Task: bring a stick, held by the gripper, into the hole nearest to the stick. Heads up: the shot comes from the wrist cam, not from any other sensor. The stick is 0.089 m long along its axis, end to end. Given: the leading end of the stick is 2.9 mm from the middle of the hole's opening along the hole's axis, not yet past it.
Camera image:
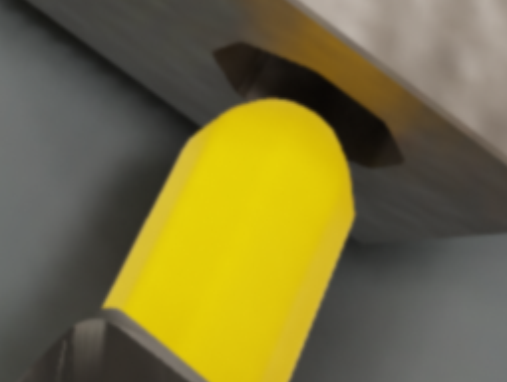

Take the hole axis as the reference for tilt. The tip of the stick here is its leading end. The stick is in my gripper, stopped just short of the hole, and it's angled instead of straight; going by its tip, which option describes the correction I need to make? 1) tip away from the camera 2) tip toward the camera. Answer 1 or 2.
2
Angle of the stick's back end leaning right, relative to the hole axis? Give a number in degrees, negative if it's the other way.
4.5
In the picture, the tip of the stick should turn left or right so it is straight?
right
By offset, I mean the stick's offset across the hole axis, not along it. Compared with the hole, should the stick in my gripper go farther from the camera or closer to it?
It should go closer to the camera.
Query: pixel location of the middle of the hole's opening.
(307, 107)
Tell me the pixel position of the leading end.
(290, 134)
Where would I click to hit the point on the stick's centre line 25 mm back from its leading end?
(201, 330)
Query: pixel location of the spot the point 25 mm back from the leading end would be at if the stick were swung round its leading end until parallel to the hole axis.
(167, 348)
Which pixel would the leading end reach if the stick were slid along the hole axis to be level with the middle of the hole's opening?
(304, 111)
